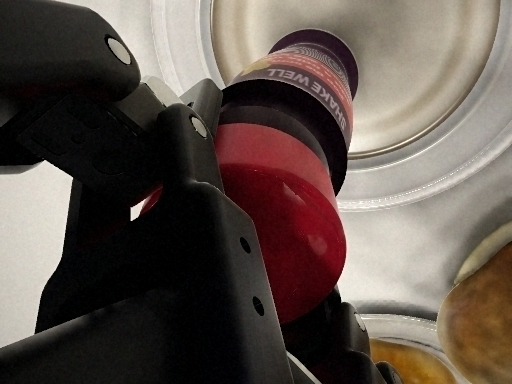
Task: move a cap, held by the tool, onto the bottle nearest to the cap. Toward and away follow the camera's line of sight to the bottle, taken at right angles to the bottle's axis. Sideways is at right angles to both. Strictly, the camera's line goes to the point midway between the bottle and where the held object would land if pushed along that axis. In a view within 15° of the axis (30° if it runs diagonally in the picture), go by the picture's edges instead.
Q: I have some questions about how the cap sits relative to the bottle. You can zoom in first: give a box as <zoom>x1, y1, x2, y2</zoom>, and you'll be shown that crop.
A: <zoom>100, 10, 400, 310</zoom>
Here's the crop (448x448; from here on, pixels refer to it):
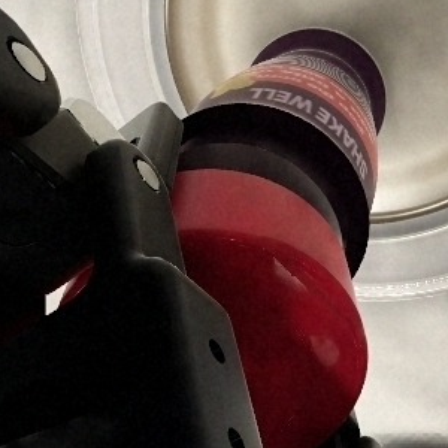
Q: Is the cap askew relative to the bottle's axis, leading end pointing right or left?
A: Left
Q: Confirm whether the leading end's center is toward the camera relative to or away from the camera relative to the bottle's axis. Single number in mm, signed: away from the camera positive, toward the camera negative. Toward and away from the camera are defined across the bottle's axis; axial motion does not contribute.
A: +4
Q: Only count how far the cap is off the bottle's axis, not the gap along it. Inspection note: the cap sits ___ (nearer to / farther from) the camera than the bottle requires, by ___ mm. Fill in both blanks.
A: Farther from, 4 mm
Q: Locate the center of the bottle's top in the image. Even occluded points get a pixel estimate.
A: (234, 247)
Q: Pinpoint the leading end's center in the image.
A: (213, 295)
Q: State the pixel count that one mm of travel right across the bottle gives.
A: 5.1
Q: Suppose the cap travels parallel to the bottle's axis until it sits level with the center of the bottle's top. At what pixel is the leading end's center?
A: (230, 262)
